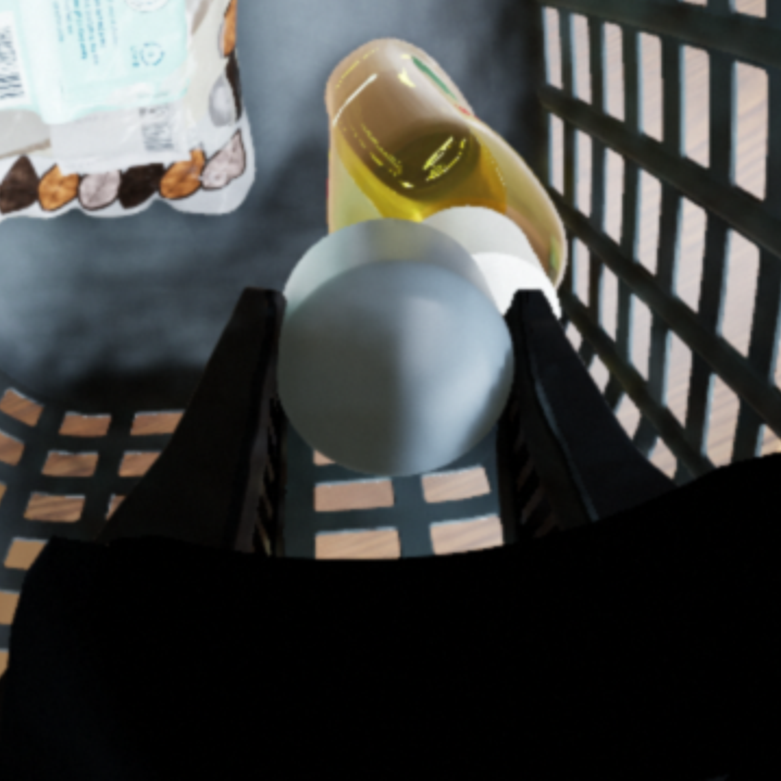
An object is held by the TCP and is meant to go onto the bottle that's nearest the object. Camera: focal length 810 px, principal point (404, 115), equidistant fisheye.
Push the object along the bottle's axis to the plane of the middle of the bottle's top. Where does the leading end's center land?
(384, 300)
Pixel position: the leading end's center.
(386, 319)
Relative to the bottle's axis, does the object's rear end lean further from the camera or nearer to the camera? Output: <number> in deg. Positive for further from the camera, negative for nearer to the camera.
-5
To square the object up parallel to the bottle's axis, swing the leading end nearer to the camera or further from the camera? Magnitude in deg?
nearer, 5°
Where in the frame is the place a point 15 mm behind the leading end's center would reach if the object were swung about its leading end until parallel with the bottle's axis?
(393, 367)
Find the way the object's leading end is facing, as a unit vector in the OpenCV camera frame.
[-0.08, -0.14, 0.99]
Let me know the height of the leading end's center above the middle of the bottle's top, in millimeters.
7.0 mm
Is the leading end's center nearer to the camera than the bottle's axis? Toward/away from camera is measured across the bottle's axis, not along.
yes
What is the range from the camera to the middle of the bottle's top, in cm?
14.2 cm
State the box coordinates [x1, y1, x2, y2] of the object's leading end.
[281, 218, 491, 411]
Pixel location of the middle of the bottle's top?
(483, 328)
